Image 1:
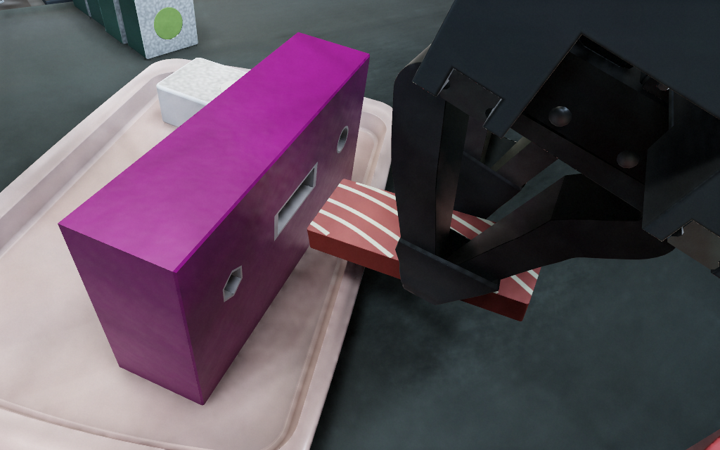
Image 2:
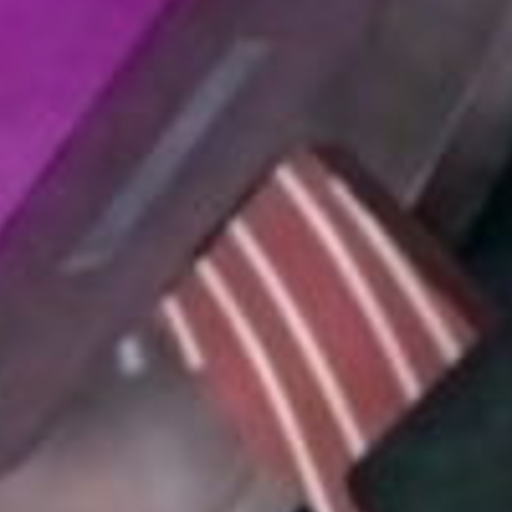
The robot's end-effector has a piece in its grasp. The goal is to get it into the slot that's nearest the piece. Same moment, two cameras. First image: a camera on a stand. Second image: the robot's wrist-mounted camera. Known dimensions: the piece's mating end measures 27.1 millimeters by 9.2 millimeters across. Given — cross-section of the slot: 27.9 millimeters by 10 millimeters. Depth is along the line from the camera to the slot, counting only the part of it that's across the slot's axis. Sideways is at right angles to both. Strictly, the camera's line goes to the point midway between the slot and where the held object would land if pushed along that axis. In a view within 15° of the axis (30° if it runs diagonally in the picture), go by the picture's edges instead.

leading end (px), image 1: [326, 211]
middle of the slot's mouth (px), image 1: [296, 199]
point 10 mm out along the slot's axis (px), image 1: [322, 209]
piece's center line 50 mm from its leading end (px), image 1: [464, 256]
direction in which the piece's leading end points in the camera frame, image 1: [-0.90, -0.29, 0.33]
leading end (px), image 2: [243, 227]
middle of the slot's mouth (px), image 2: [166, 157]
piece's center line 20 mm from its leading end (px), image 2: [364, 366]
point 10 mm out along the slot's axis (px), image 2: [233, 218]
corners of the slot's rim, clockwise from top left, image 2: [225, 59], [258, 58], [113, 246], [74, 257]
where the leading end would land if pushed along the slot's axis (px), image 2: [167, 158]
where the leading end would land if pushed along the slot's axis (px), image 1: [296, 200]
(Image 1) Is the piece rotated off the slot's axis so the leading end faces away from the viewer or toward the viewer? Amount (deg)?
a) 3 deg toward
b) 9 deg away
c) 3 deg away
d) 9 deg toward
b
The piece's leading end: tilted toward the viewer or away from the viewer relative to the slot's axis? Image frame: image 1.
away
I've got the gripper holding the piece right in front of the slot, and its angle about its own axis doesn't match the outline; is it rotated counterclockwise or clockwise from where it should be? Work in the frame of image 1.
It's rotated 5° counterclockwise from where it should be.
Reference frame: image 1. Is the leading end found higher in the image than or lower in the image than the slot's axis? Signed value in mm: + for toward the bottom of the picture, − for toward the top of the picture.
0.4
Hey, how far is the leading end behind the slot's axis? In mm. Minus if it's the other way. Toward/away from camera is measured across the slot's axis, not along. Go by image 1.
0.2
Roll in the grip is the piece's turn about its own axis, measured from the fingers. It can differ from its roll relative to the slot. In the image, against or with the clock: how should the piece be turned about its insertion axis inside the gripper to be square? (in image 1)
with the clock
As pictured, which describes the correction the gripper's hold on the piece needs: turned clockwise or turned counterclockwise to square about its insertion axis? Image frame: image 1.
It needs to be turned clockwise.
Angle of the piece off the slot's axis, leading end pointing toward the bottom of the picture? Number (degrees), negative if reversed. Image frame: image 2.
-7
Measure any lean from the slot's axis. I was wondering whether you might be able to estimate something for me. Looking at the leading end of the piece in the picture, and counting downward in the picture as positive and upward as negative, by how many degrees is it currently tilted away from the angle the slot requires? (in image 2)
-7°
